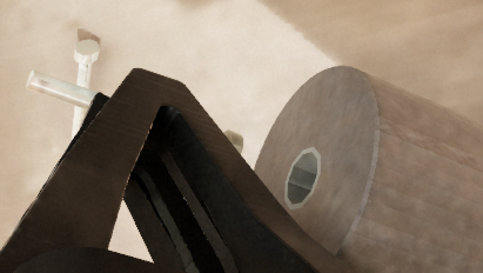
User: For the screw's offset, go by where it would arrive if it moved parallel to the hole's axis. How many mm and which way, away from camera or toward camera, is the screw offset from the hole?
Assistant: 6 mm away from the camera.

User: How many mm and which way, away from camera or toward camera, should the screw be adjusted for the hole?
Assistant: 6 mm toward the camera.

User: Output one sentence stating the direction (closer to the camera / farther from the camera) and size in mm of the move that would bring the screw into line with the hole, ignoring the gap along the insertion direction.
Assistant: Move it 6 mm closer to the camera.

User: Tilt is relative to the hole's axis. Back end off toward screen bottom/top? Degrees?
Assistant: Toward screen bottom, 2°

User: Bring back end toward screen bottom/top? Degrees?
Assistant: Toward screen top, 2°

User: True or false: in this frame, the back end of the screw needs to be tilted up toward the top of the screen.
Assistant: True
